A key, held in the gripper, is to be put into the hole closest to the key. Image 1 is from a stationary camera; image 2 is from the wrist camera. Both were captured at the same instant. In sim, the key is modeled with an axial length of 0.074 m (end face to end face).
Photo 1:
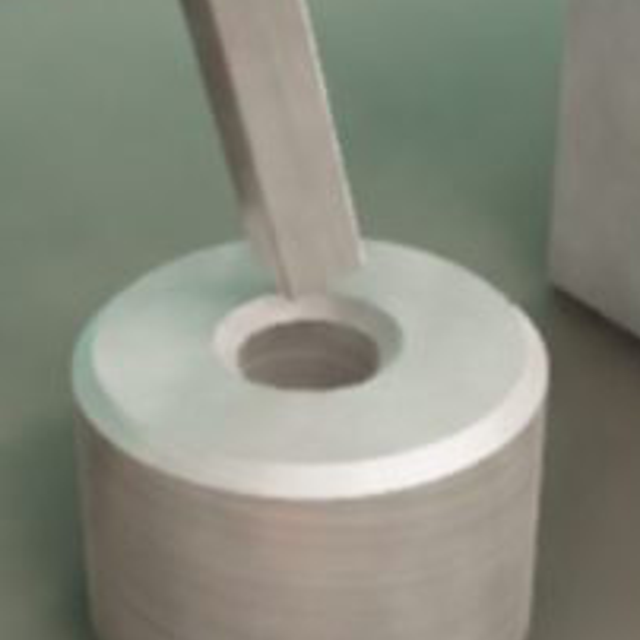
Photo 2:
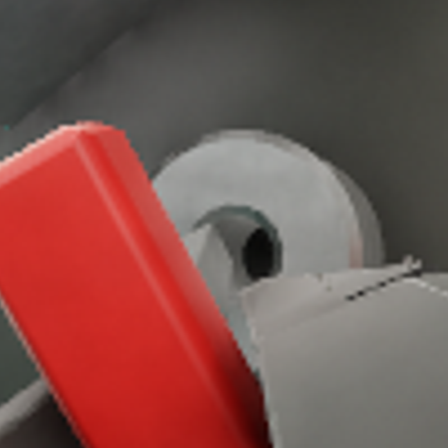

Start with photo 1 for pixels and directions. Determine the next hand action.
Swing the key's back end 10° right and 16° farther from the camera, pivoting on its leading end. Shift the key 3.5 mm closer to the camera. Then guide it straight in.
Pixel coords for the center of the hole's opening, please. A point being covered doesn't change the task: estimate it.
[308, 339]
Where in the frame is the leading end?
[310, 263]
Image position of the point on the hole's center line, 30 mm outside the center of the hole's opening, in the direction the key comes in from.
[307, 35]
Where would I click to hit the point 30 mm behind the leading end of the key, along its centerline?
[243, 8]
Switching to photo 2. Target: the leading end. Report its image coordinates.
[201, 254]
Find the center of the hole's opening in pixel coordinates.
[233, 255]
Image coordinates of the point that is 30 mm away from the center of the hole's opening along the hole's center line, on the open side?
[167, 253]
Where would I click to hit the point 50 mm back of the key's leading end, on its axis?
[174, 333]
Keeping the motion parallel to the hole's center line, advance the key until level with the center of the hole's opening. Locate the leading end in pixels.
[213, 254]
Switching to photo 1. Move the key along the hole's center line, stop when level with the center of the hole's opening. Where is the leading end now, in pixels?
[310, 319]
